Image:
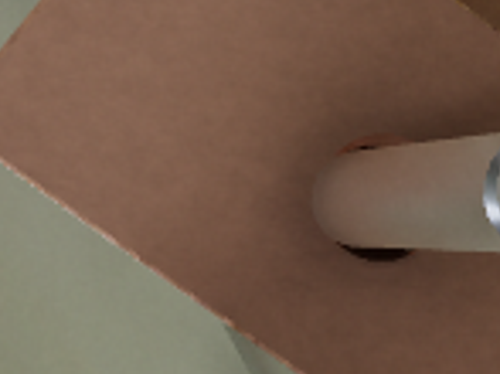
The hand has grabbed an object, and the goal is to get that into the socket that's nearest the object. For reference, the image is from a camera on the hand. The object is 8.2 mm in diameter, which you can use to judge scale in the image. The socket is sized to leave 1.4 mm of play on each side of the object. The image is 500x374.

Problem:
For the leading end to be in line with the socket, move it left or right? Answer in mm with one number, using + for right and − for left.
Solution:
2.1

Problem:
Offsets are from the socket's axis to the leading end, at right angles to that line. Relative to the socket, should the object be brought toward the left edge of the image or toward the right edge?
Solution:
It should be brought toward the right edge.

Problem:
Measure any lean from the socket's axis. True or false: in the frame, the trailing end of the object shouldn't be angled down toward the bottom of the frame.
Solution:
True

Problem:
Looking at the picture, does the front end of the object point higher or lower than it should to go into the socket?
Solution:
higher

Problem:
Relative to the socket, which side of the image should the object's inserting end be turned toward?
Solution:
Right

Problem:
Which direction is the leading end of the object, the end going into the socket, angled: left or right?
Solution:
left

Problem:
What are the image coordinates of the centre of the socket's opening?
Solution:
(383, 197)

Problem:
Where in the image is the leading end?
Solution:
(358, 198)

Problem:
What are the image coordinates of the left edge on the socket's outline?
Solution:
(317, 196)

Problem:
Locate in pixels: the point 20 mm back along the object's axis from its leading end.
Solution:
(421, 196)

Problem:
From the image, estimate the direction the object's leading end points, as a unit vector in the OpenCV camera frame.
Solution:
[-0.40, 0.10, 0.91]

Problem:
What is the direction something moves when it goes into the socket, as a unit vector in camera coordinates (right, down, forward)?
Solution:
[-0.22, 0.16, 0.96]

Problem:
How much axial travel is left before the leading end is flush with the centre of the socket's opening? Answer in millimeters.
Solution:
Unclear when looking along the axis: probably 0 to 12 mm. A side view would help.

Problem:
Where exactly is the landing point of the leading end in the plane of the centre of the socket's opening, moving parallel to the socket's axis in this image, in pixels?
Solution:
(358, 199)
